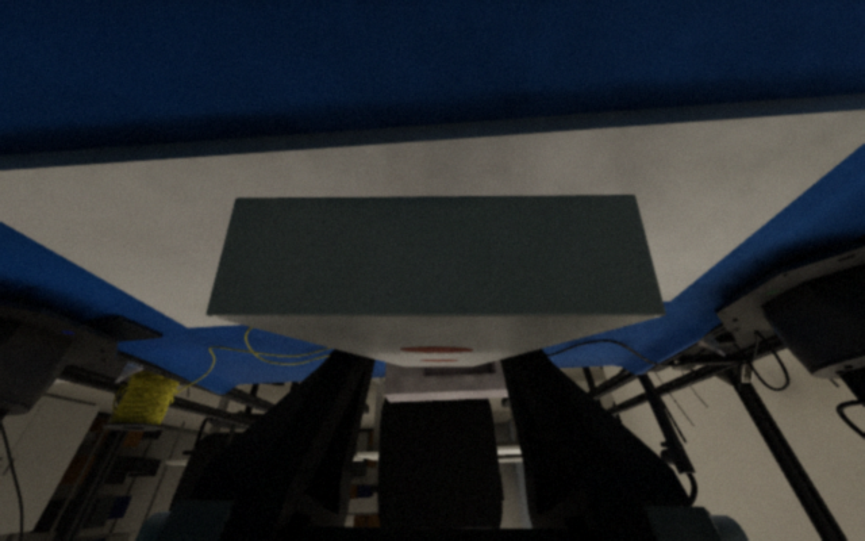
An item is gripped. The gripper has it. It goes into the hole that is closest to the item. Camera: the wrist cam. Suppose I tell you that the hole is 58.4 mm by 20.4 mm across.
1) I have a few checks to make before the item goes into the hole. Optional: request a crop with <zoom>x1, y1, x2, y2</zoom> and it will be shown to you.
<zoom>270, 130, 570, 430</zoom>
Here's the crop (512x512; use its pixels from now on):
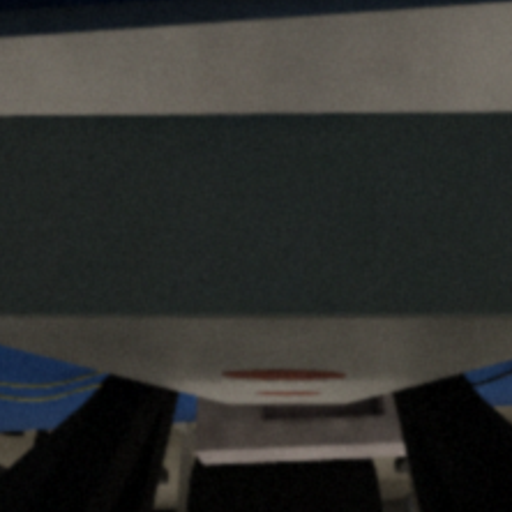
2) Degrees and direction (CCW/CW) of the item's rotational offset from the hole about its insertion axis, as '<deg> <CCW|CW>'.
2 CW
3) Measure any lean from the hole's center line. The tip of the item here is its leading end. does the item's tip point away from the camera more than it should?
yes
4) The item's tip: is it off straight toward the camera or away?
Away, by 15°.
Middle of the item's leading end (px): (286, 386)
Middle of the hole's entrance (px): (320, 396)
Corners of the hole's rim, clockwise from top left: (259, 377), (379, 372), (385, 415), (260, 420)
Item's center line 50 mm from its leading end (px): (286, 378)
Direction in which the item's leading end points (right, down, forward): [0.02, 0.33, 0.94]
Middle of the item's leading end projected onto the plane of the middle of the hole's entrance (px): (286, 389)
